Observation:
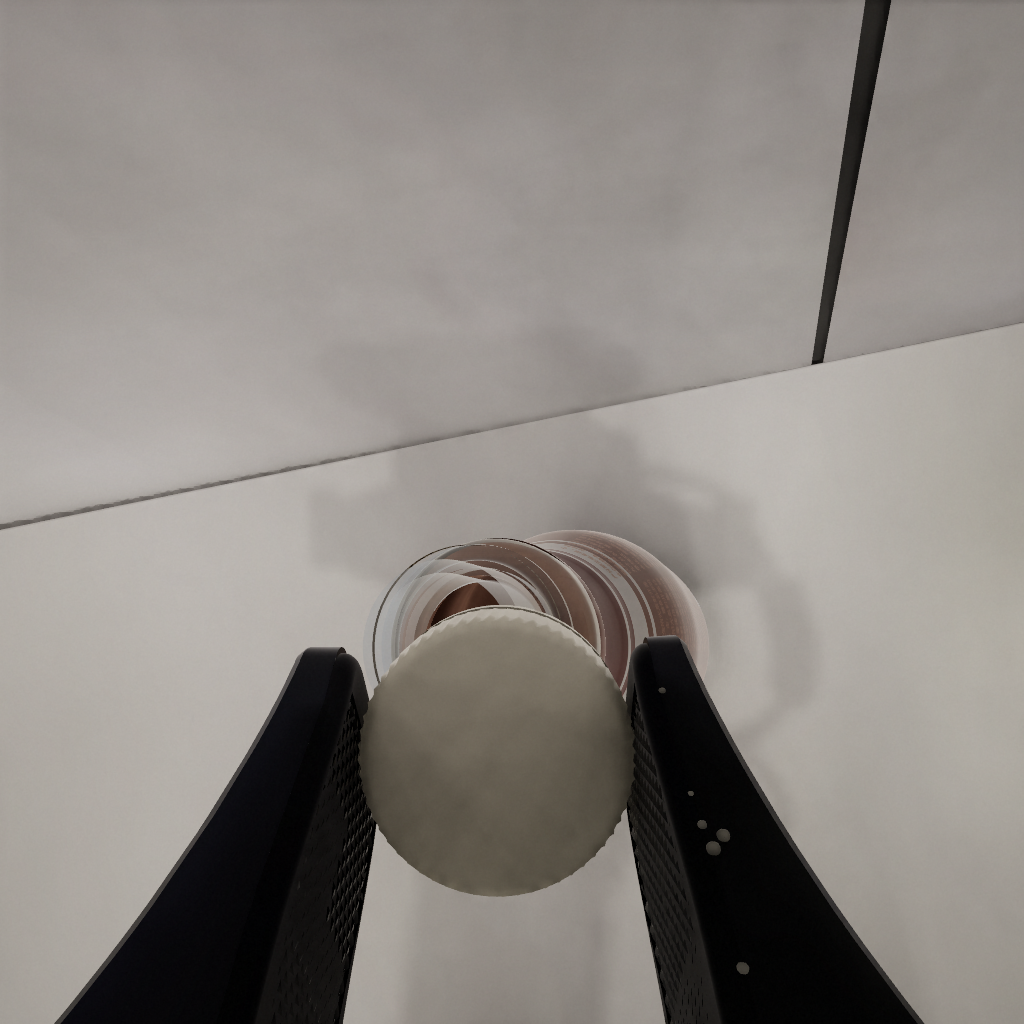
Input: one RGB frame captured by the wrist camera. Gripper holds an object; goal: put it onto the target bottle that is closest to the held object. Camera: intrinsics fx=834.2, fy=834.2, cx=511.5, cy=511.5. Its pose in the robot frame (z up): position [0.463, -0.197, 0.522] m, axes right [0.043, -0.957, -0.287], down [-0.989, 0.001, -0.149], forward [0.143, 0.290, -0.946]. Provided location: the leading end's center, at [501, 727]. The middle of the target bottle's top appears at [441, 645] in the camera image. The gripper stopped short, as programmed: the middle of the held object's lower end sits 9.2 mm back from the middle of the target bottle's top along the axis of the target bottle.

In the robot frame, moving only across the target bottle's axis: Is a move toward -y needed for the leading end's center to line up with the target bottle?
No

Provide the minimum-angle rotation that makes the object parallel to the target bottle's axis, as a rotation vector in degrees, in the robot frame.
[-16, 6, 0]

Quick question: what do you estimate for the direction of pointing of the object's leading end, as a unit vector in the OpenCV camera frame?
[0.02, 0.04, 1.00]

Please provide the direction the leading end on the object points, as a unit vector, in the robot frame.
[0.10, 0.27, -0.96]

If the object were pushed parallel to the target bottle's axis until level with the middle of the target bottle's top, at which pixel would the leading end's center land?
[520, 721]

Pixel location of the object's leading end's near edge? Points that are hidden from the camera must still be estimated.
[621, 706]

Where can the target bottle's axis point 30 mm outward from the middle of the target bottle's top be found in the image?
[342, 645]

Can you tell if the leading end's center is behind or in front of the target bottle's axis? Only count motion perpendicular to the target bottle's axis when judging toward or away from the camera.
In front

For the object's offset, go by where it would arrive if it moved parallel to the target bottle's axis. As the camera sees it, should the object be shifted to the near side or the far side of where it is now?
the far side

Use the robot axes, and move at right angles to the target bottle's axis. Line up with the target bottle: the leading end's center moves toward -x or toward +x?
+x

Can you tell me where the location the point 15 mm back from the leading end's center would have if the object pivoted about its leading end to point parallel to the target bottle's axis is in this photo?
[461, 740]

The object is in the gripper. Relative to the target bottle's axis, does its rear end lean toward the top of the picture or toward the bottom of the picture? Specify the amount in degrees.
Down, 9°

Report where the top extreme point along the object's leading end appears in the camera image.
[484, 606]

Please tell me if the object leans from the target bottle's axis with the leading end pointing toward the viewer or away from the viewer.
Away

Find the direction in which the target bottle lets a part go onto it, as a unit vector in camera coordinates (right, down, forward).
[0.29, 0.15, 0.95]

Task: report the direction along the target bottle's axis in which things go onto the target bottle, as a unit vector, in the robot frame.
[0.00, 0.00, -1.00]
